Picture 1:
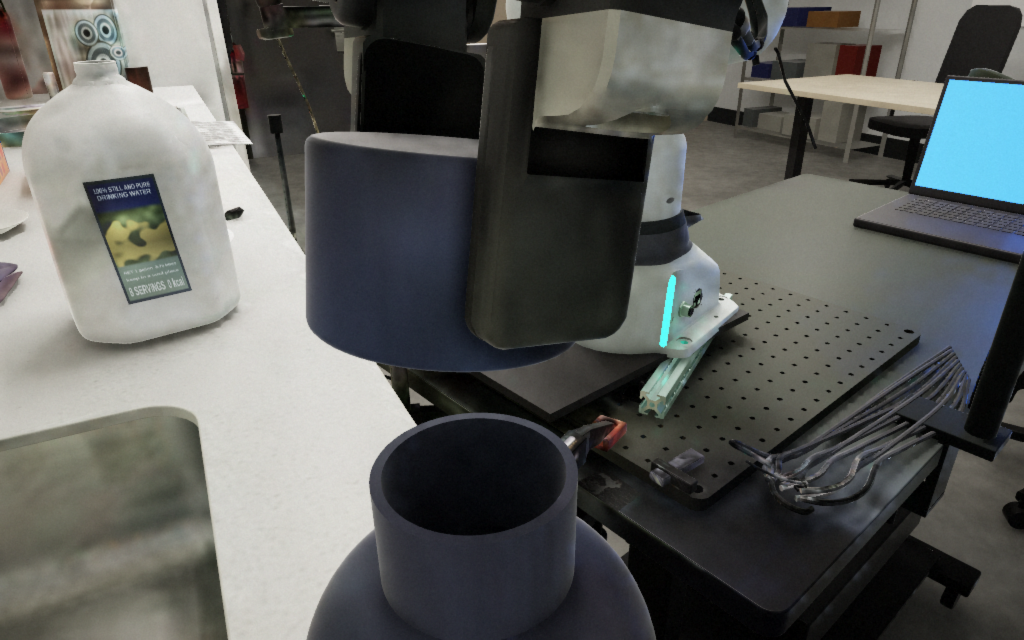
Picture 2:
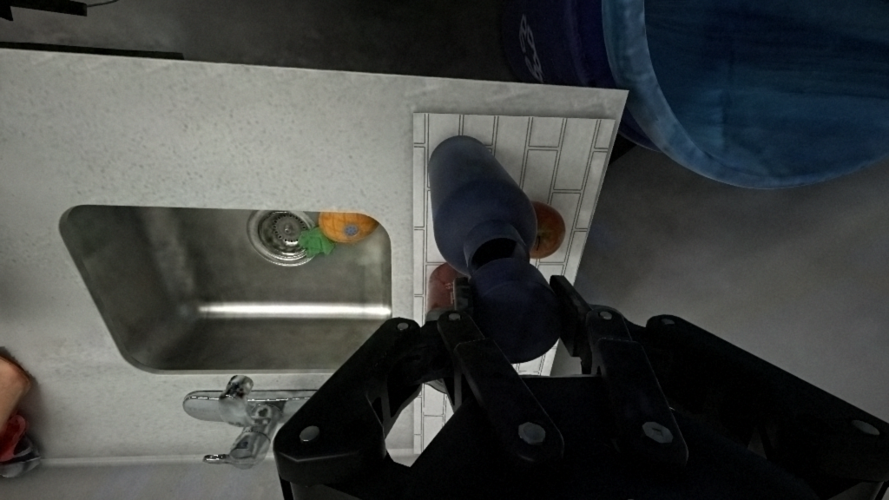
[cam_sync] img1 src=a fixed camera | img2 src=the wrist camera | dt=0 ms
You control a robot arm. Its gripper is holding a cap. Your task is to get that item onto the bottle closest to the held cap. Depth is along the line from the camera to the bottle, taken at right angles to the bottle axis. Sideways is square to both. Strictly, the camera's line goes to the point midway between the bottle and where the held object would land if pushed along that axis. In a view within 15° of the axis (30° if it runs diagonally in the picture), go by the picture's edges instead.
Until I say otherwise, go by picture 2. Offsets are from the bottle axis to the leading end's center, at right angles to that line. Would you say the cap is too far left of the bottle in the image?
Yes
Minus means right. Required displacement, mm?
-3.1 mm
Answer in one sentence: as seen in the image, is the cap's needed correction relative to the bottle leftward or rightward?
Its needed correction is rightward.
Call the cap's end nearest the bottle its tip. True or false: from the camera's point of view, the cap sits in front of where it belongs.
False
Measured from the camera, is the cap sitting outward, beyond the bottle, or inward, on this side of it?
Outward
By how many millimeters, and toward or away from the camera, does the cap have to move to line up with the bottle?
1.8 mm toward the camera.
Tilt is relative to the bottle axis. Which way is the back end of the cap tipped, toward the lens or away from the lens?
Toward the lens
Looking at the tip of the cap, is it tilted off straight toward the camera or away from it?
Away
